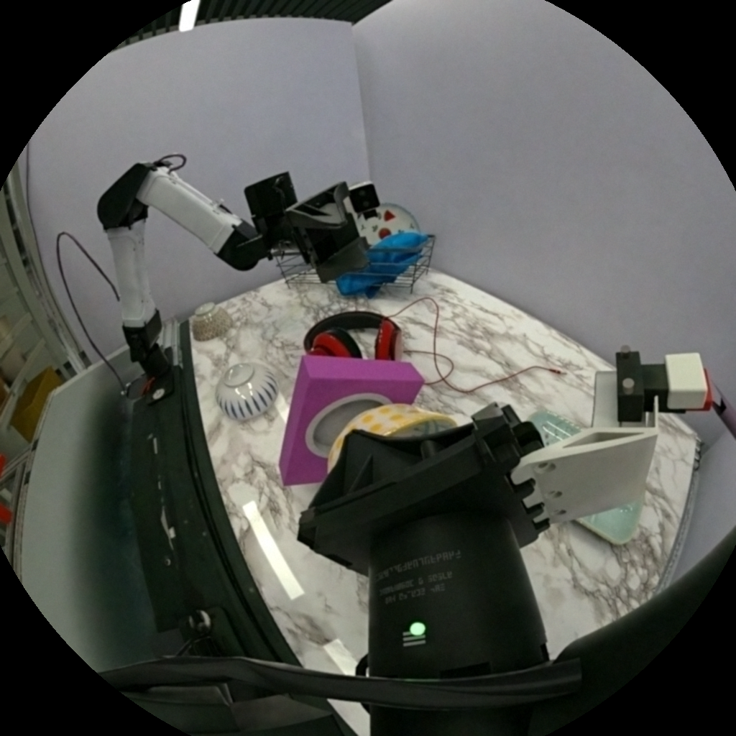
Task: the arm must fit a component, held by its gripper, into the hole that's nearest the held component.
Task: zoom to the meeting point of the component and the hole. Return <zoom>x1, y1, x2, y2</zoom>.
<zoom>270, 320, 460, 510</zoom>
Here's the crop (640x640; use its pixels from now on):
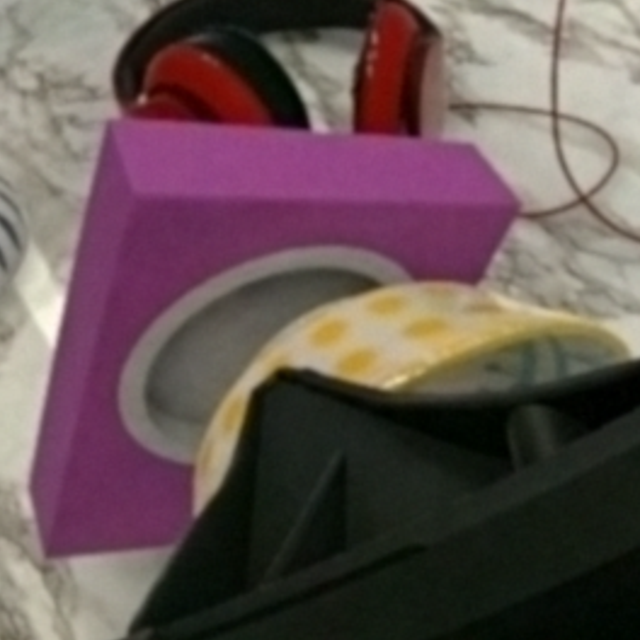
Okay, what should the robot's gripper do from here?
Tilt the component's tail end 5° left, pivoting on its leading end. Move the component 12.4 mm left and 6.1 mm to the far side. Then slide it straight in.
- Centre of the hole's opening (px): (276, 368)
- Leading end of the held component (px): (328, 370)
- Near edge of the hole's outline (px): (234, 287)
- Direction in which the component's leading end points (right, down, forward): [-0.46, -0.54, 0.70]
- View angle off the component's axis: 55°
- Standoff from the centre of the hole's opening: 12.6 mm
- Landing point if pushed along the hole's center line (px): (311, 337)
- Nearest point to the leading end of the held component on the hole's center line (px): (292, 401)
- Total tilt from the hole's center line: 6°
